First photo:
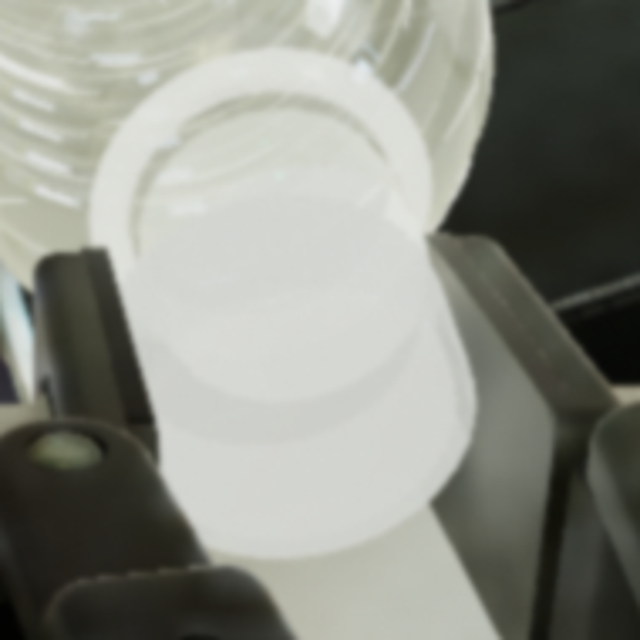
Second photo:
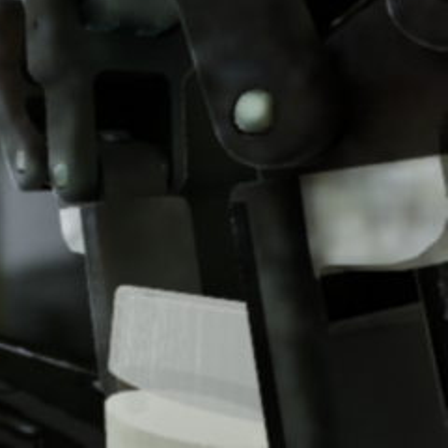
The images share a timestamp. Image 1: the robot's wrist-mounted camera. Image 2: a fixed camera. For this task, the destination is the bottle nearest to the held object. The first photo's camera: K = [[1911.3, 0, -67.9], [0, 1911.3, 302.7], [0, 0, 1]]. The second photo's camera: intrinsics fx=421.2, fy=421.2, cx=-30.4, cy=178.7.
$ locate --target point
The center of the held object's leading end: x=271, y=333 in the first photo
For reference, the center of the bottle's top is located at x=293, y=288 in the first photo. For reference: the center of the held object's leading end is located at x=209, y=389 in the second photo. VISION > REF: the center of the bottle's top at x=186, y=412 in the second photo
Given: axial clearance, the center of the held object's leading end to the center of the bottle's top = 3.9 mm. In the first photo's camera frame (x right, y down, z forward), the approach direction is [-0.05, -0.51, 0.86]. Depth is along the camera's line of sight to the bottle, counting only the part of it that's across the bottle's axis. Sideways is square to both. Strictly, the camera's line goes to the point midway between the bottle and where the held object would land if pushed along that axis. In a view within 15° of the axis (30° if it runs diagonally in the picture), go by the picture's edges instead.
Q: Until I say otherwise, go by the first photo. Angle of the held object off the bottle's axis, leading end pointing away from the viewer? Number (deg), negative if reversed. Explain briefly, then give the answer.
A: Leading end at x=271, y=333
10 mm back along its center line: x=291, y=408
If it were straight, that would be at x=296, y=397
The difference has a component of 9.4 px away from the viewer
At about 10.03 px/mm, that's 9.4 / 10.03 = 0.9 mm
Its back end leans asin(0.9 / 10) = 5° that way, so its leading end points toward the viewer
=> -5
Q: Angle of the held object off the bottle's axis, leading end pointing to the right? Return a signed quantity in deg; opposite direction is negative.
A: 4
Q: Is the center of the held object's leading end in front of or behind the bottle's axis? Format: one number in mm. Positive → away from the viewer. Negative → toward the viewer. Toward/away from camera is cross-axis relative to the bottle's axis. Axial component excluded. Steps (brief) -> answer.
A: The first photo: leading end at x=271, y=333, bottle at x=293, y=288
The second photo: leading end at x=209, y=389, bottle at x=186, y=412
Let g be the gap along the axis, d the offset away from the first photo's camera, and s the offset to the right in the first photo
s ≈ -3.2 mm
In the first photo it looks 2.9 mm out along the axis: 0.54 g + 0.84 d + 0.01 s = 2.9
In the second photo it looks 3.6 mm out along the axis: 0.96 g + 0.26 d + 0.11 s = 3.6
Solving: g = 3.8 mm, d = 1.0 mm
=> 1.0
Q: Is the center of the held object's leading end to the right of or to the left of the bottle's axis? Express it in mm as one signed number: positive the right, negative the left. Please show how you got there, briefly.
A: Leading end at x=271, y=333, bottle at x=293, y=288
Gap along the axis ≈ 3.9 mm
Pushed straight on, it lands at x=262, y=310
Its miss has a component of 37.4 px to the left
Scale that way ≈ 11.64 px/mm
Offset = 37.4 / 11.64 = 3.2 mm
=> -3.2
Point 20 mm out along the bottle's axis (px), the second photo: x=177, y=279
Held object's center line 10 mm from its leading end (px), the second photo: x=211, y=321
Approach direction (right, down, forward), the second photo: [-0.02, 0.98, -0.18]
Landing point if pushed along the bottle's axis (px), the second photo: x=211, y=417
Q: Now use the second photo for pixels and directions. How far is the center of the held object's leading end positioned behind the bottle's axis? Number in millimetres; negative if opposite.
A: -0.3
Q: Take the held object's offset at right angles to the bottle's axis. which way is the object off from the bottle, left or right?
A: right
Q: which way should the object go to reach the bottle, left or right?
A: left
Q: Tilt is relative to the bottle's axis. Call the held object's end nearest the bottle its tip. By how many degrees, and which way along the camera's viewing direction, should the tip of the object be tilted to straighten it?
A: 3° away from the camera
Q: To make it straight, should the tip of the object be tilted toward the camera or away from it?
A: The tip should be tilted 3° away from the camera.
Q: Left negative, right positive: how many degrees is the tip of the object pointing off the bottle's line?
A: -6°
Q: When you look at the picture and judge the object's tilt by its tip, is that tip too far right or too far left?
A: The tip is too far left.
